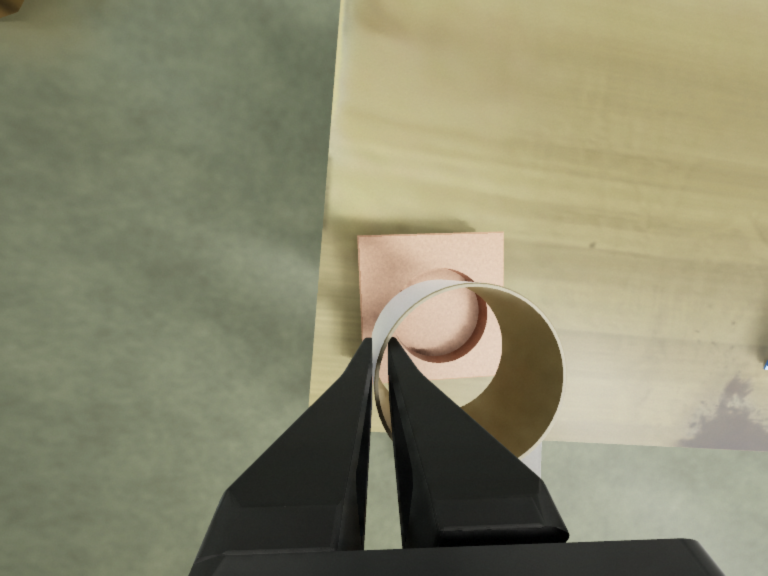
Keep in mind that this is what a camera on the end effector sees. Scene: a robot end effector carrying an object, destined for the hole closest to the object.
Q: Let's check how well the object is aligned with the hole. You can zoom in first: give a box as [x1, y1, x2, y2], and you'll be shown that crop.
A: [320, 250, 560, 490]
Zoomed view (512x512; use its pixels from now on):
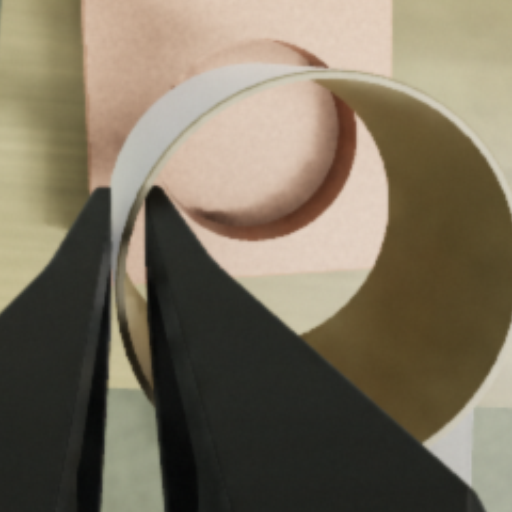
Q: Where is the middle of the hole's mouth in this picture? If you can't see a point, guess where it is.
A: (257, 141)
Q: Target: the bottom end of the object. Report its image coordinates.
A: (253, 209)
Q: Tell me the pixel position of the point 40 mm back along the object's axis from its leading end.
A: (310, 265)
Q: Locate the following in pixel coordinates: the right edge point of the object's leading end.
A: (393, 205)
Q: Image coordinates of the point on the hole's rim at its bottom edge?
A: (255, 241)
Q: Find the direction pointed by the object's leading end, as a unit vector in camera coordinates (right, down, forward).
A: [-0.08, -0.06, 1.00]
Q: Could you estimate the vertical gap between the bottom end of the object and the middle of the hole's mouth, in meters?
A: 0.068 m
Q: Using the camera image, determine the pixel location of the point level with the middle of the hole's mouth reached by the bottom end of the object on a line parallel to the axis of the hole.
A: (204, 154)
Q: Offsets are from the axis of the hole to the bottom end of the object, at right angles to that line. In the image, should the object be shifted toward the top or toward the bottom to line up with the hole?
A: Toward the top
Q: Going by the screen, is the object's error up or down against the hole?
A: The error is down on the screen.
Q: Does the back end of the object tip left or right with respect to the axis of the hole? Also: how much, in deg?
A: 0 degrees
